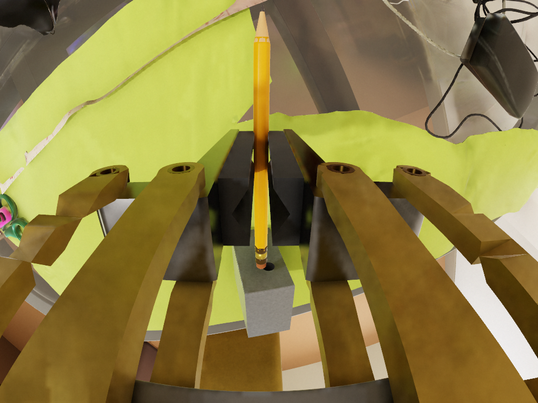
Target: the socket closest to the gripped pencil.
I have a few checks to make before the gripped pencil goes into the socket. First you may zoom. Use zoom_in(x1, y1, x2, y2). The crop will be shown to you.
zoom_in(200, 220, 300, 320)
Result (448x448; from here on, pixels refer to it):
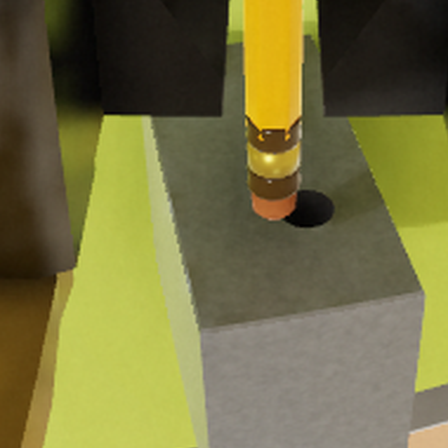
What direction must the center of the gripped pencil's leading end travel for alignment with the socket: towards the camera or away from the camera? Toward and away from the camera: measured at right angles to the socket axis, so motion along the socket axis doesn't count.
Away
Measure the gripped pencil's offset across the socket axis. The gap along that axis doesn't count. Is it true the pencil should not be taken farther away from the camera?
No
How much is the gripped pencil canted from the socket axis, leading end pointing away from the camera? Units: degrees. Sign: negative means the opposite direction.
1
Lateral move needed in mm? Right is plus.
4.7 mm
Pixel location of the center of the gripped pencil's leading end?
(274, 210)
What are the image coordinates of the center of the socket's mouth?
(306, 208)
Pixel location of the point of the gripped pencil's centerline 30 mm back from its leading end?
(273, 40)
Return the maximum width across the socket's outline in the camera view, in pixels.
56 px
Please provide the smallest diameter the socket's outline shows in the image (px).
38 px
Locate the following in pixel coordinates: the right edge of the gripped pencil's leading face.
(295, 210)
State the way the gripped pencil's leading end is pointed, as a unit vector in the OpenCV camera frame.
[-0.01, 0.87, 0.50]
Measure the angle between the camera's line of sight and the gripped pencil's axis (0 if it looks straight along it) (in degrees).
46 degrees
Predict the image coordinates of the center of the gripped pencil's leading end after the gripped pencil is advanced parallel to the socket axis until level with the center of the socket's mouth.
(274, 239)
